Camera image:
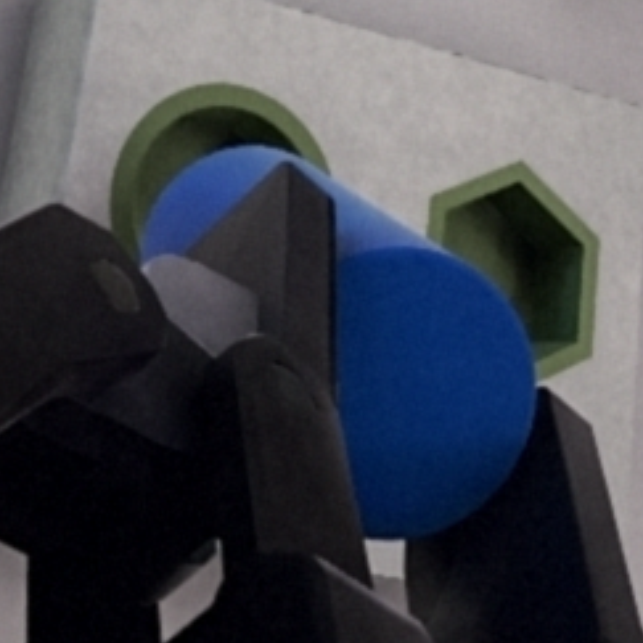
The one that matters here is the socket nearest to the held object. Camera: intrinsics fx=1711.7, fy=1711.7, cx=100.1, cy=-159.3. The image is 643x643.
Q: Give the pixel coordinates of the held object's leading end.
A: [247, 254]
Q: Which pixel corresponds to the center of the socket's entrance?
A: [226, 209]
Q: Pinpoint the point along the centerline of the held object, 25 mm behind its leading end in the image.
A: [297, 303]
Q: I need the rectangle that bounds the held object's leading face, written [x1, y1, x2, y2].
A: [139, 145, 353, 364]
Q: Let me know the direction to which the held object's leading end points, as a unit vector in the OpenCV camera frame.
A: [-0.16, 0.00, 0.99]
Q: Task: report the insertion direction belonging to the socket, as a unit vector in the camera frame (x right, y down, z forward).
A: [-0.38, 0.26, 0.89]
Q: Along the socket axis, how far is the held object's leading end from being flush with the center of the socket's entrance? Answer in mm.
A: 17.0 mm
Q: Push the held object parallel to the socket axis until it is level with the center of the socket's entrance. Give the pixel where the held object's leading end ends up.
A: [193, 260]
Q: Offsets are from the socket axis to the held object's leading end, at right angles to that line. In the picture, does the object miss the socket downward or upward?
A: It misses downward in the picture.
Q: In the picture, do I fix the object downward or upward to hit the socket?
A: Fix it upward in the picture.
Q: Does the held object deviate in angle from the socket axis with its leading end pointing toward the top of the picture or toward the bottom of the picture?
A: Up
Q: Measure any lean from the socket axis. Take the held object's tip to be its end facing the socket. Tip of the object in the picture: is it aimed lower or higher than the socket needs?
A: higher
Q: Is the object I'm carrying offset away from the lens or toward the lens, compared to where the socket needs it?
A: It's offset toward the lens.
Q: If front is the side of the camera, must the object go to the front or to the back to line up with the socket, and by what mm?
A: To the back, 6.5 mm.
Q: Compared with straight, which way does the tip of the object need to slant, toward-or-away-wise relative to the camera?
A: Toward the camera
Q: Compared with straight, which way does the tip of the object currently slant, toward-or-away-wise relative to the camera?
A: Away from the camera
